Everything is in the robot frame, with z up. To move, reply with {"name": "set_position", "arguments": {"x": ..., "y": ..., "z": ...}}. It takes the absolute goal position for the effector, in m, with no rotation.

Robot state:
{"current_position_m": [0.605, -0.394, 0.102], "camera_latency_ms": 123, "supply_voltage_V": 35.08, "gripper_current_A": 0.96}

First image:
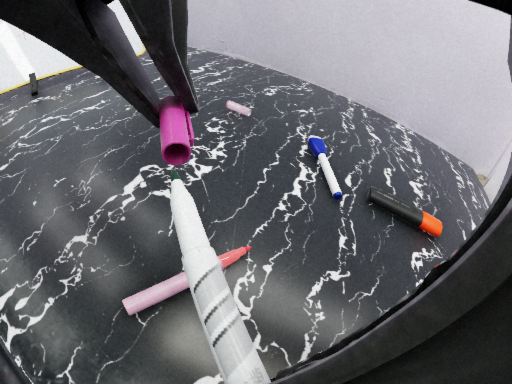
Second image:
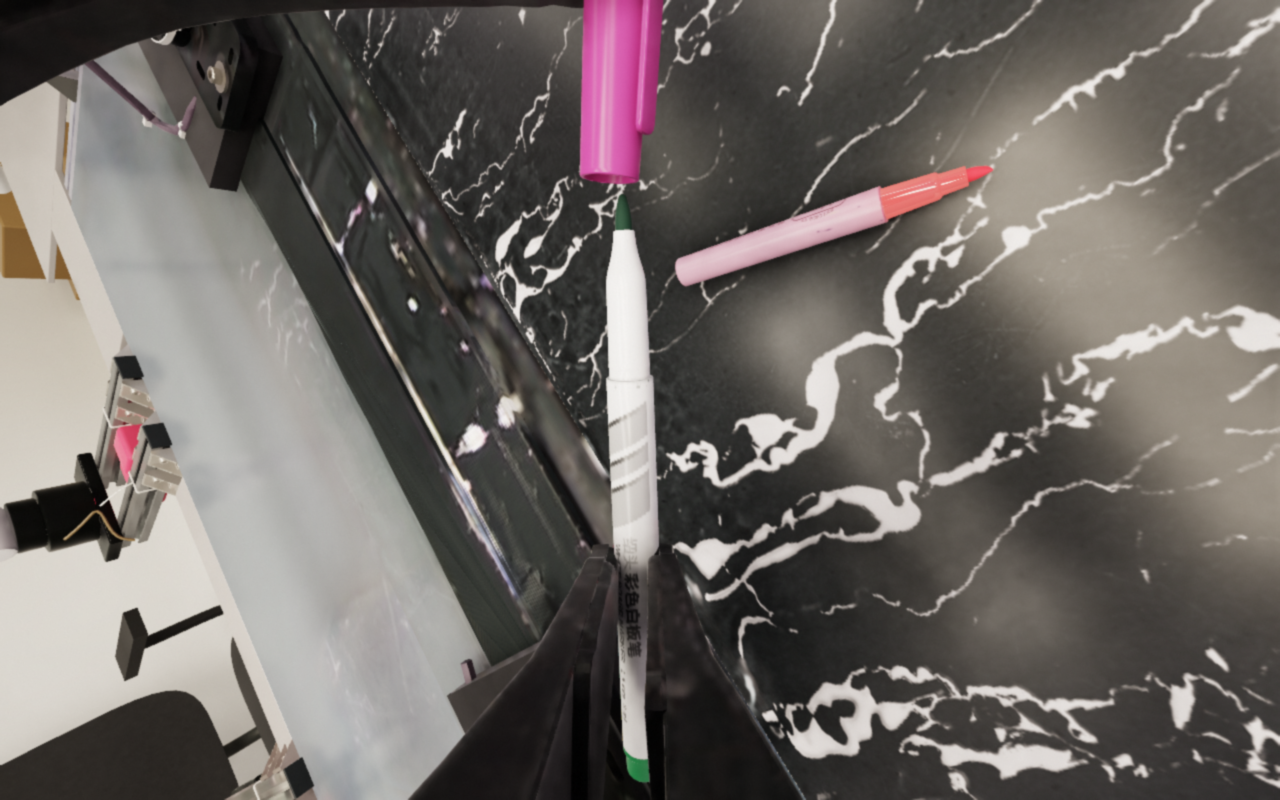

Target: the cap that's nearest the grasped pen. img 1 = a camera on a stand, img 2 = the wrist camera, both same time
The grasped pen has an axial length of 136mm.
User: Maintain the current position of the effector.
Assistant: {"name": "set_position", "arguments": {"x": 0.605, "y": -0.394, "z": 0.102}}
